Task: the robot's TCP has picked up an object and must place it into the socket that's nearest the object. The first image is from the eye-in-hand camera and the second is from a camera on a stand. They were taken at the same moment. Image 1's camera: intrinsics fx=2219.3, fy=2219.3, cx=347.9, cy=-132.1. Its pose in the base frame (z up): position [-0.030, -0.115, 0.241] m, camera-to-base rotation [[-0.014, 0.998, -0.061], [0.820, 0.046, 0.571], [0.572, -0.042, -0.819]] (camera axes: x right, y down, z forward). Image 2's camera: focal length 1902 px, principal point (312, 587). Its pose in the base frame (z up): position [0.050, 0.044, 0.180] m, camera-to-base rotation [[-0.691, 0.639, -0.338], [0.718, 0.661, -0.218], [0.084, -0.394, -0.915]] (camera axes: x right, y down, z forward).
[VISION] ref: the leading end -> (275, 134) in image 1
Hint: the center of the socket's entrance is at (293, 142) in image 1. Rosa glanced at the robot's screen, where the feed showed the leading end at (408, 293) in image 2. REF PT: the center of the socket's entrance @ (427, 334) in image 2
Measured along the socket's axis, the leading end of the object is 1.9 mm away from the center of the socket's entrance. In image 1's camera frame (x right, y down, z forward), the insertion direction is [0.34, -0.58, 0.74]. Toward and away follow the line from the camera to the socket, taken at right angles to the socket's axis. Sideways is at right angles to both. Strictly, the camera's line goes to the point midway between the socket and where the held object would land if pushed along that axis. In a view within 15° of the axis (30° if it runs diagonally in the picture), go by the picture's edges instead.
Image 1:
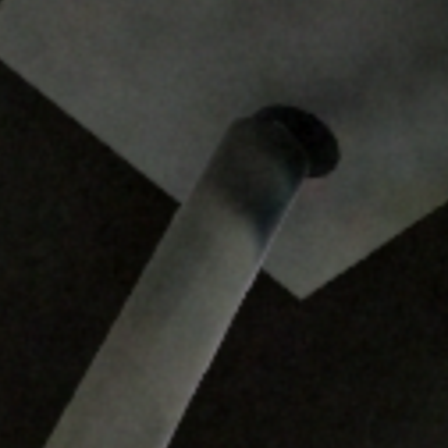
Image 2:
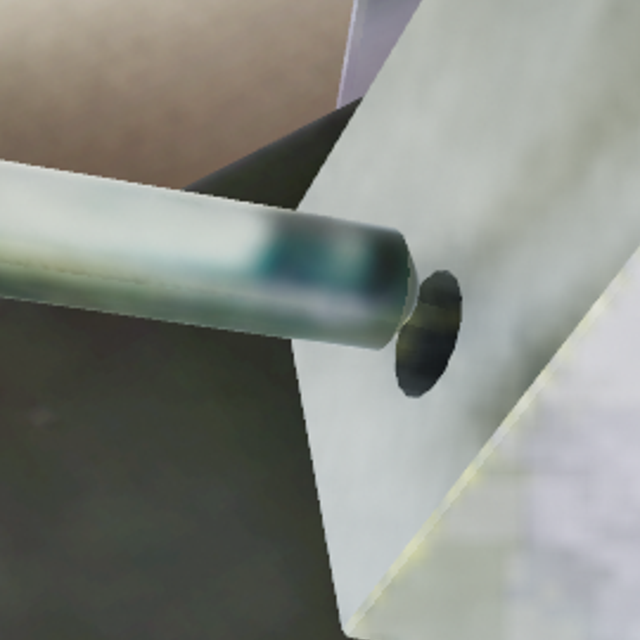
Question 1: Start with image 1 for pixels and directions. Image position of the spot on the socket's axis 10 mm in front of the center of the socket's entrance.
(256, 213)

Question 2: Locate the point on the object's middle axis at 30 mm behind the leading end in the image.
(139, 385)

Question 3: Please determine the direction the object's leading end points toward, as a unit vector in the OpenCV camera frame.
[0.38, -0.66, 0.64]

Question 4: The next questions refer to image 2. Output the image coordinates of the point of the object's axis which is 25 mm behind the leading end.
(81, 242)

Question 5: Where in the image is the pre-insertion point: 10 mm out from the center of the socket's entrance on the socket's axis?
(308, 299)

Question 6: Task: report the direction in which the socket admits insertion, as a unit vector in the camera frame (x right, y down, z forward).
[0.89, 0.19, 0.42]

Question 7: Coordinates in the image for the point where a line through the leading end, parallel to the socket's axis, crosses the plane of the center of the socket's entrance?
(430, 300)

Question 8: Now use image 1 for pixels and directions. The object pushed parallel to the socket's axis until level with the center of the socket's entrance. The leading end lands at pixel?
(282, 121)

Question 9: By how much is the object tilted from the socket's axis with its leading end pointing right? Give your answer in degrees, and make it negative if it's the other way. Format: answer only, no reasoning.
0

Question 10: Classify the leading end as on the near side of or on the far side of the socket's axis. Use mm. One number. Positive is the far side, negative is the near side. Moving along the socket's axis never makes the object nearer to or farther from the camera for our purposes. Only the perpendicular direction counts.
-1.9

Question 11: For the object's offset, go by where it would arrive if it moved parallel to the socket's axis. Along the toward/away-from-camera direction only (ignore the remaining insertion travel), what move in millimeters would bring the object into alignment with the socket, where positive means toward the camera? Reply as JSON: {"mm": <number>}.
{"mm": -1.9}

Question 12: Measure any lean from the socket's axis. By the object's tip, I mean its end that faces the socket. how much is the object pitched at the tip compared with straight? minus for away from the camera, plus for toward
+7°

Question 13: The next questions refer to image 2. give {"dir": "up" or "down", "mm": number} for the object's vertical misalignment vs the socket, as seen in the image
{"dir": "up", "mm": 2.5}

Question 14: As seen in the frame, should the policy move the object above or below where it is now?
Below
